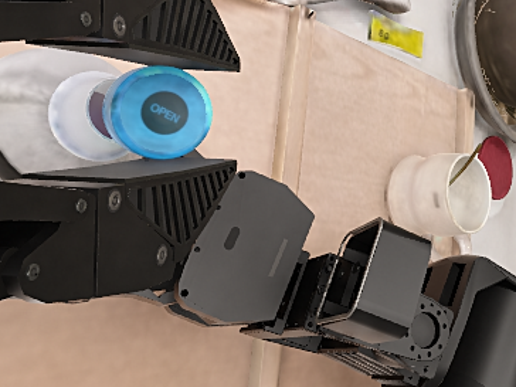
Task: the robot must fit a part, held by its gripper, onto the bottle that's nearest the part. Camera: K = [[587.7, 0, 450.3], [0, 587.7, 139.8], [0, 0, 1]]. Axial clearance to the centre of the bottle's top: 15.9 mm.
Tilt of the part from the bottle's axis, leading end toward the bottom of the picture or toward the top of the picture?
Up

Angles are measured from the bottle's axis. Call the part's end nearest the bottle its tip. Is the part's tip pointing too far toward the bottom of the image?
No

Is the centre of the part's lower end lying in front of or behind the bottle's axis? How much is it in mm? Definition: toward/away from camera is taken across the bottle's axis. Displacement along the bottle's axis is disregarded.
2.4 mm behind

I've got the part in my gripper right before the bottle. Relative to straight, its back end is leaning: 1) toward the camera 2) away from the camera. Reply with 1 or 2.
1

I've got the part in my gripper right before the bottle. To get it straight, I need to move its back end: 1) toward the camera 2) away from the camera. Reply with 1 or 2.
2

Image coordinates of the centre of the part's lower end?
[154, 111]

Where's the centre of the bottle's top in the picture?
[121, 110]

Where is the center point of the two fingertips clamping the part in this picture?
[199, 114]

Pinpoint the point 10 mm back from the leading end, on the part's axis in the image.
[160, 112]

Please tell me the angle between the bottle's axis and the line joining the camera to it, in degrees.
27

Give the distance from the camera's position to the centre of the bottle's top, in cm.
23.9 cm

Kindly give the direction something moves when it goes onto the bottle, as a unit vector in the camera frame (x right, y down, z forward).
[-0.81, 0.10, 0.57]

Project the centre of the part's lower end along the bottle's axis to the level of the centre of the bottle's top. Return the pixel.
[130, 117]
